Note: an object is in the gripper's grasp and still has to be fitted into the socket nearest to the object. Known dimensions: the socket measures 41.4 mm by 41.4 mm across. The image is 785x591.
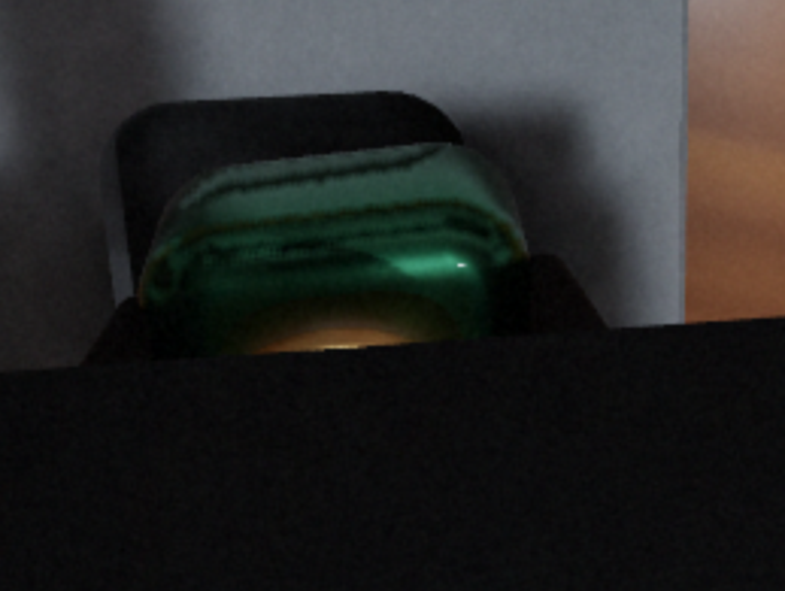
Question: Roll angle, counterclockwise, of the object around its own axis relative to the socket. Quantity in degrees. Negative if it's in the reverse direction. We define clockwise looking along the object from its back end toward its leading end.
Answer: 4

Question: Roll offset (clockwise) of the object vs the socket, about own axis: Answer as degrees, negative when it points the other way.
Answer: -4

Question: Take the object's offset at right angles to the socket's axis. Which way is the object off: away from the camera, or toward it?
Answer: away

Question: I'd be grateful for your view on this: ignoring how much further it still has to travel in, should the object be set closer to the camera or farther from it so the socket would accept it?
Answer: closer

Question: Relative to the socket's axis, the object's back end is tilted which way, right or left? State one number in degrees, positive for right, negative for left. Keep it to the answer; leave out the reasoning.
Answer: 0

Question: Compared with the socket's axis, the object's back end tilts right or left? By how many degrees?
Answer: 0°

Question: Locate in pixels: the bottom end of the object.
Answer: (351, 311)

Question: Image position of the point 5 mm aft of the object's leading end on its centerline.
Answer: (350, 329)

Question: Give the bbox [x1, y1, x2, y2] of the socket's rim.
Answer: [89, 86, 478, 438]

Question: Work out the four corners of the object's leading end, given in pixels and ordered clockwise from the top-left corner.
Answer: (152, 171), (503, 131), (533, 440), (209, 478)

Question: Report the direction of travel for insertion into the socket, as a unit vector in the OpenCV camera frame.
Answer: [-0.06, -0.37, 0.93]

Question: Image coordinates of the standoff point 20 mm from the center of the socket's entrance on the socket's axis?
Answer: (284, 343)

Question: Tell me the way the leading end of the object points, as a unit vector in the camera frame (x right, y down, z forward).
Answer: [-0.07, -0.37, 0.93]

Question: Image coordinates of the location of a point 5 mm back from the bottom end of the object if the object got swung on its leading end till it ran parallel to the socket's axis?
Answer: (350, 329)

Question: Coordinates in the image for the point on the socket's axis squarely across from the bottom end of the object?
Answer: (292, 276)

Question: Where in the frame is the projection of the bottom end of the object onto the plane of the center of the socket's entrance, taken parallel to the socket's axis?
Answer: (351, 302)

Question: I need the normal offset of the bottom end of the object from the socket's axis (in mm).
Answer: 8.0
